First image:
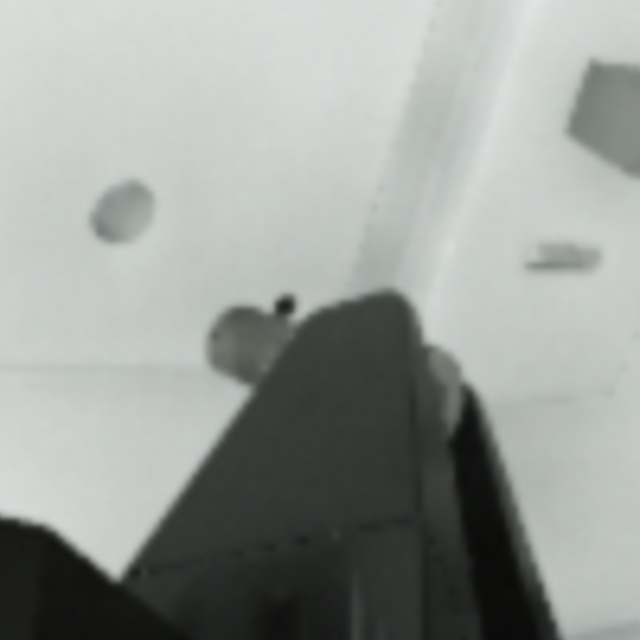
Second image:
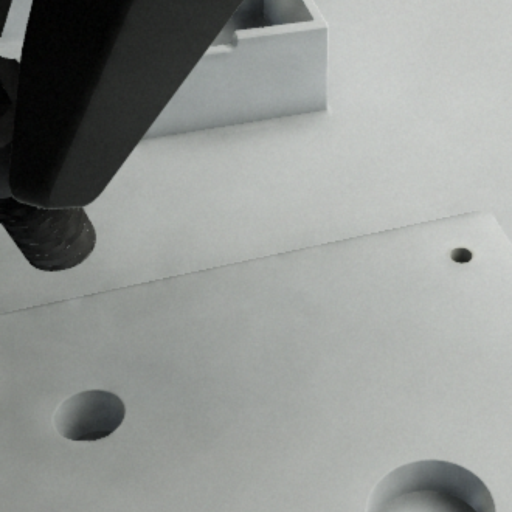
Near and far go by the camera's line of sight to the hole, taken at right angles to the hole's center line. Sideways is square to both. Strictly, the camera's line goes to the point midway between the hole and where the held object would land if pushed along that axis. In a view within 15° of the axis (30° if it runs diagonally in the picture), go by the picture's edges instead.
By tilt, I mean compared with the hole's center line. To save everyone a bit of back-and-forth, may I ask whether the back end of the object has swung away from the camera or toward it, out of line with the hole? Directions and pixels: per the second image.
Toward

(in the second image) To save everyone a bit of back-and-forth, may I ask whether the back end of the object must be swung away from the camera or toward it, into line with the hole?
Away

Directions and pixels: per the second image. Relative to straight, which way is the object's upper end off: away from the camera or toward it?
Its upper end is off toward the camera.

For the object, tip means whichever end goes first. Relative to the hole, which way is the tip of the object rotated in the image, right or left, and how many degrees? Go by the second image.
Right, 11.3 degrees

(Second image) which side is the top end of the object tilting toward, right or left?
left

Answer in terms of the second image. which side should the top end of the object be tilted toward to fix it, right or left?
right

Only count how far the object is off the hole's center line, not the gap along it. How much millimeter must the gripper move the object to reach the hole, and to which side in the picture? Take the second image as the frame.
0.8 mm to the left

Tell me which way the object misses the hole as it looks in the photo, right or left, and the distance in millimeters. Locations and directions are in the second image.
Right, 0.8 millimeters
